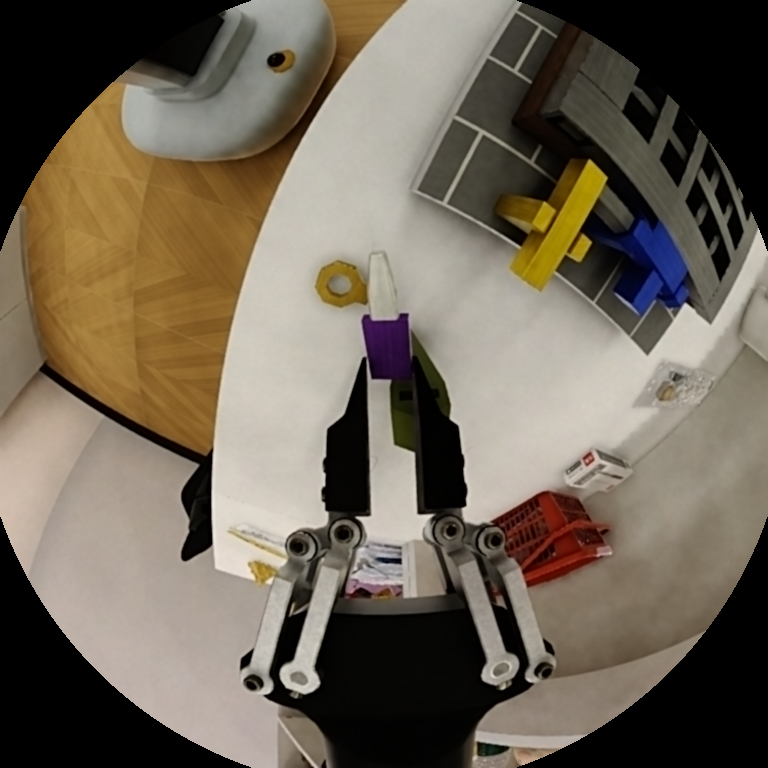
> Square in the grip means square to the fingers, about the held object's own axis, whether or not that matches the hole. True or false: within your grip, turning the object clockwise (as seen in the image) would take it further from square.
True

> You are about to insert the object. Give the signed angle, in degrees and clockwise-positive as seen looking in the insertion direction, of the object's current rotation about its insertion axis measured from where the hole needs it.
+8°

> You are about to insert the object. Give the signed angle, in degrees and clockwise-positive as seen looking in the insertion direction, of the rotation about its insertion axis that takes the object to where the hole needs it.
-8°

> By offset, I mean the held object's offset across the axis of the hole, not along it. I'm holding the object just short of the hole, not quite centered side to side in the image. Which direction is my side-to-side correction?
Rightward.

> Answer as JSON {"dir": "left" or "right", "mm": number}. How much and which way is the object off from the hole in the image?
{"dir": "left", "mm": 11.3}
